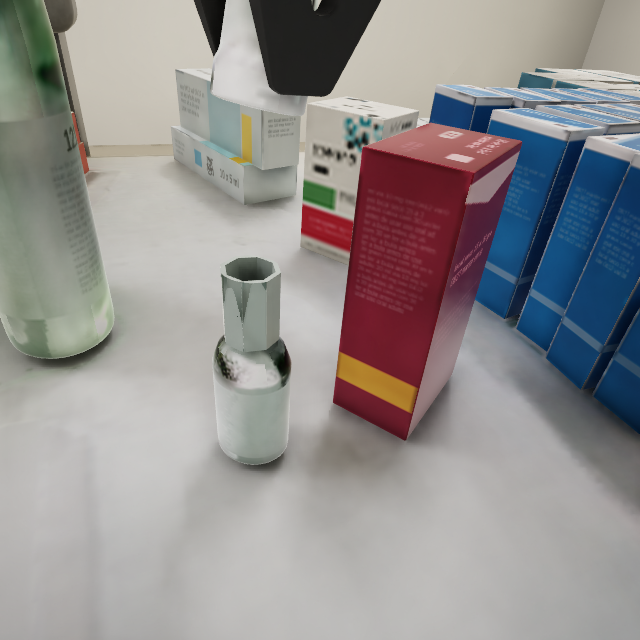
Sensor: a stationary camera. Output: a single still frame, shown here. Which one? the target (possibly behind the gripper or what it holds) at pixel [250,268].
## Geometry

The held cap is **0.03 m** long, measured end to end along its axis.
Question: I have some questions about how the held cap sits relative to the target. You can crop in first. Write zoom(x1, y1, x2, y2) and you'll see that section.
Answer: zoom(90, 0, 440, 350)
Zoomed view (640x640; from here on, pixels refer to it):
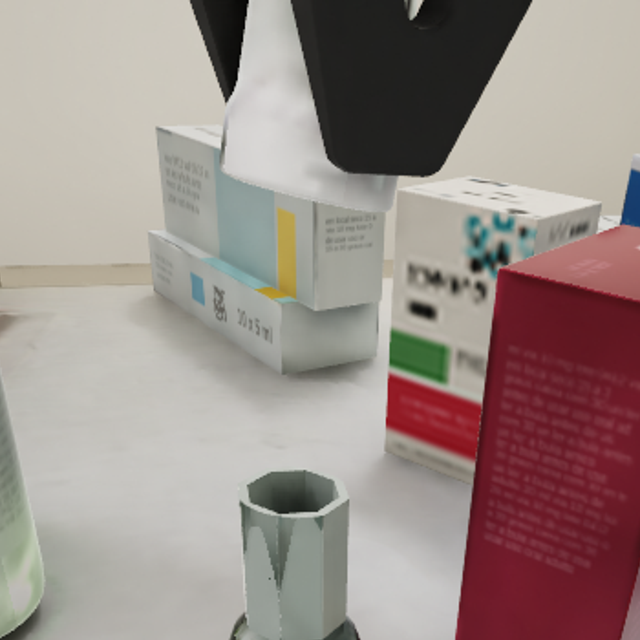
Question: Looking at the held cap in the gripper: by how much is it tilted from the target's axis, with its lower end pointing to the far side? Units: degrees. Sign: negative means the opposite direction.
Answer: -5.4
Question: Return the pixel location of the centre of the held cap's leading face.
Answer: (306, 192)
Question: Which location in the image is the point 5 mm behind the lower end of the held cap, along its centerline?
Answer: (312, 149)
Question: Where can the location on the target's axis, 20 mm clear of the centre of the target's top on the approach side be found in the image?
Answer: (290, 365)
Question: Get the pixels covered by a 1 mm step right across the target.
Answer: 6.6
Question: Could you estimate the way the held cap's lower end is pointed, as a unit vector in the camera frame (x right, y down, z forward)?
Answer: [-0.22, 0.86, 0.46]
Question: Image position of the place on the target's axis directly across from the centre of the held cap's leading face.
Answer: (287, 193)
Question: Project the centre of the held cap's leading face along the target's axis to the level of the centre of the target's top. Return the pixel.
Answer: (308, 487)
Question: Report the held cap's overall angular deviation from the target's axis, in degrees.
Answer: 10.8°
